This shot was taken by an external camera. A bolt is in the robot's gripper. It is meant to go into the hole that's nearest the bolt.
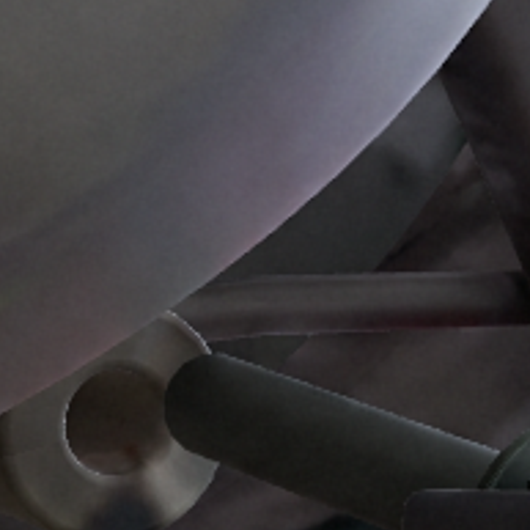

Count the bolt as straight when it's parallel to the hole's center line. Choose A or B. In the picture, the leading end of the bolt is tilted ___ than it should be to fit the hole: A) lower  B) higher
B
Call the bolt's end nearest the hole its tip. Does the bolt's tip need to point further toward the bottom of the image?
Yes
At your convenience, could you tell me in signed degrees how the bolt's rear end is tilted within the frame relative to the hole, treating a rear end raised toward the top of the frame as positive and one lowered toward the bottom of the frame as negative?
-2°
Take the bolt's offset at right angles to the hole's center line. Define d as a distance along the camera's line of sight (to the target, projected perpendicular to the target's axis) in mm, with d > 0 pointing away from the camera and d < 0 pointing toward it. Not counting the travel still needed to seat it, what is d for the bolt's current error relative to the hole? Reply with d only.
-1.4
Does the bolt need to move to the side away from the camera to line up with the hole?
Yes
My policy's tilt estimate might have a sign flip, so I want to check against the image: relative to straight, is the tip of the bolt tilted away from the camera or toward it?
The tip is tilted toward the camera.
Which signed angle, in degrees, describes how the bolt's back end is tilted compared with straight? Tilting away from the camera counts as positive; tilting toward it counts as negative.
+3°
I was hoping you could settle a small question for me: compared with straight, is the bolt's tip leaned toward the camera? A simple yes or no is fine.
Yes
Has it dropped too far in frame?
No
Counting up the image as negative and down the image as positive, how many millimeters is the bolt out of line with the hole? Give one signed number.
-2.7 mm
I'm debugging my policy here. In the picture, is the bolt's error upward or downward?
Upward
